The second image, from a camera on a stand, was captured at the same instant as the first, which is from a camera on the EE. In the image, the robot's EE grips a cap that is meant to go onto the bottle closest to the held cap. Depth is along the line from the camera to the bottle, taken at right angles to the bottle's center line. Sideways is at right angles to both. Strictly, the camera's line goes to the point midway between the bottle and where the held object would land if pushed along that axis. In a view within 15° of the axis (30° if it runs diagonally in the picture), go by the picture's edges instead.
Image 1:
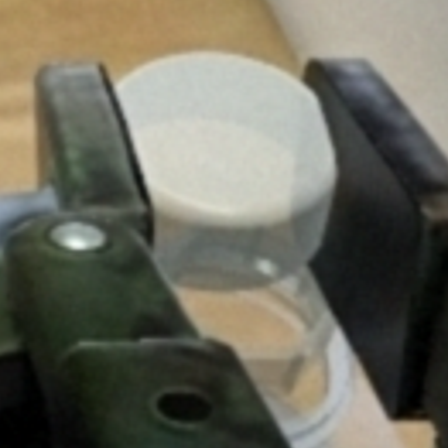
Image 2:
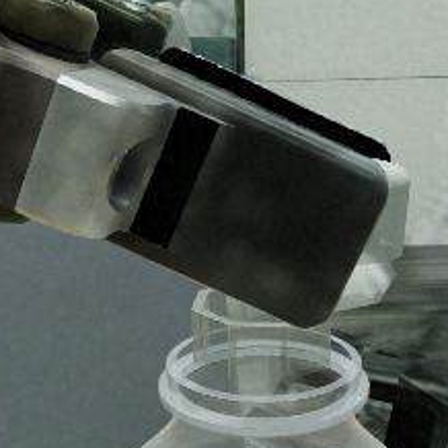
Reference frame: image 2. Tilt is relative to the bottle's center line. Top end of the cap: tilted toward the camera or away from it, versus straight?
Away
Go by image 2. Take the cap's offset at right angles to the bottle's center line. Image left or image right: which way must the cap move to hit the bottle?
Image left
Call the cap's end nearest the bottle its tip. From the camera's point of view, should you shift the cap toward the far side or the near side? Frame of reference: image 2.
The near side
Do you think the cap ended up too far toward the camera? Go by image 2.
No
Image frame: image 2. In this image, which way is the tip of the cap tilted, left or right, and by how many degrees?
Left, 4 degrees
